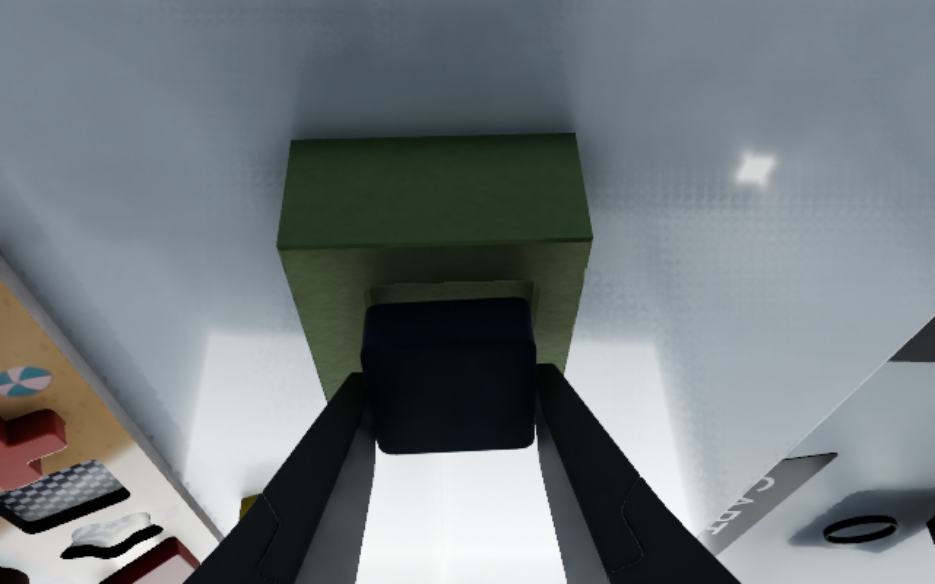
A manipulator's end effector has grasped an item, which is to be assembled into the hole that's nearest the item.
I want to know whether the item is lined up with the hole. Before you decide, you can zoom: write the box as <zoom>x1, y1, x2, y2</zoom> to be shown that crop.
<zoom>320, 170, 630, 480</zoom>
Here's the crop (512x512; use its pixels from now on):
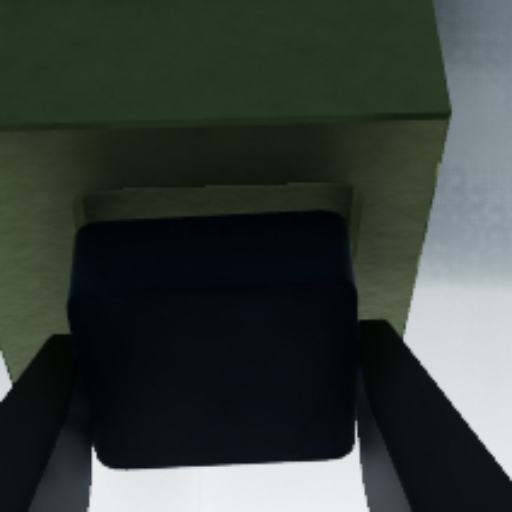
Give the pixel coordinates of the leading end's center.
(218, 309)
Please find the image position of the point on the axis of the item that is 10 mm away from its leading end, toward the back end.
(218, 371)
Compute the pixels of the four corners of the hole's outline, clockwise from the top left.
(68, 190), (366, 181), (346, 328), (96, 336)
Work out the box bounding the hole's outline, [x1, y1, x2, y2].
[68, 181, 366, 336]
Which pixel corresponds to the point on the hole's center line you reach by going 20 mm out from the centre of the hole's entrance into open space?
(224, 411)
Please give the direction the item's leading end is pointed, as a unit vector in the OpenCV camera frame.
[-0.02, -0.66, 0.75]
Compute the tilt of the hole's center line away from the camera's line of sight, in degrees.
57
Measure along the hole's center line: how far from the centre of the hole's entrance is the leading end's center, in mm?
6.1 mm
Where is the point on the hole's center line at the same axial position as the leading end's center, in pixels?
(221, 307)
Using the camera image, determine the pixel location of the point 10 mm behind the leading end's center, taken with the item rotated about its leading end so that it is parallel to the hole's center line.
(220, 382)
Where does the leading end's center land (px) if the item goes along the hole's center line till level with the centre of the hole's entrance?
(217, 267)
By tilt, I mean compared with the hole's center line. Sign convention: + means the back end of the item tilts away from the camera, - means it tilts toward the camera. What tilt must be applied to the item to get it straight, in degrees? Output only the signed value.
+13
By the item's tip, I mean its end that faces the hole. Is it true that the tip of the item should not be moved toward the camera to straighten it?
No
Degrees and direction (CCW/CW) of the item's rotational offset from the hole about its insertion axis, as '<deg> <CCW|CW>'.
2 CCW
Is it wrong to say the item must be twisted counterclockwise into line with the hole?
Yes
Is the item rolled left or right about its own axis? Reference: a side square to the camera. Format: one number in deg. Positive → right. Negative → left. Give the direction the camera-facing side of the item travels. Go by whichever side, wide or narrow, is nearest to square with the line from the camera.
-3
